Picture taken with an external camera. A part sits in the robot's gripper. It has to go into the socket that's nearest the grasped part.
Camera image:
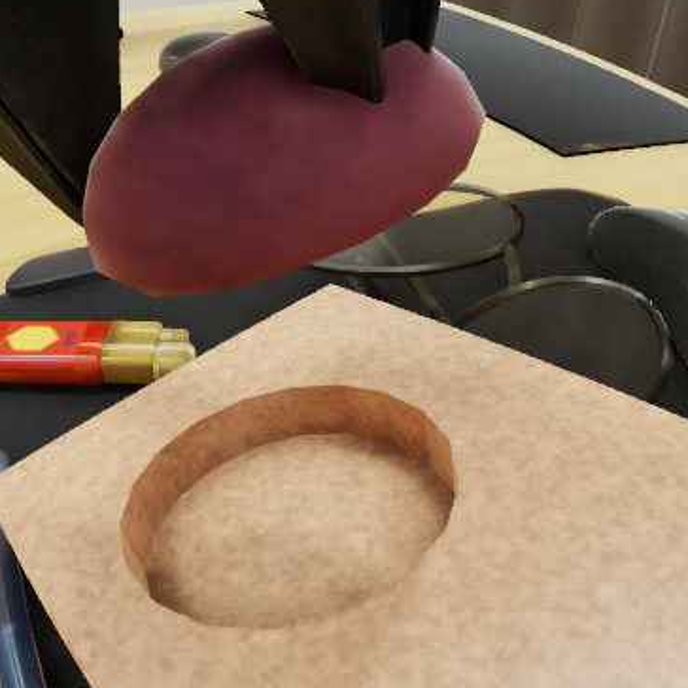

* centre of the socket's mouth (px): x=282, y=485
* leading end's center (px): x=288, y=187
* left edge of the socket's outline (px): x=119, y=526
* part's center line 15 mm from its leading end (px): x=230, y=45
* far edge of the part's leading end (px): x=266, y=142
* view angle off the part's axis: 71.2°
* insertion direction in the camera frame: [0.18, 0.80, 0.57]
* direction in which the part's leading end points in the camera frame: [0.32, 0.73, 0.60]
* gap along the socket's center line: 38 mm
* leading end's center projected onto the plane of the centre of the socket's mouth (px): x=352, y=476
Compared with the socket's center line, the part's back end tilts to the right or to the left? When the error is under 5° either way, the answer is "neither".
left
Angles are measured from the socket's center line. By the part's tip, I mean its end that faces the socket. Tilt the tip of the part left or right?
Left
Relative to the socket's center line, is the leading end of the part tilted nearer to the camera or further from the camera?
further
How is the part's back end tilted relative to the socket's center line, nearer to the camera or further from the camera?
nearer
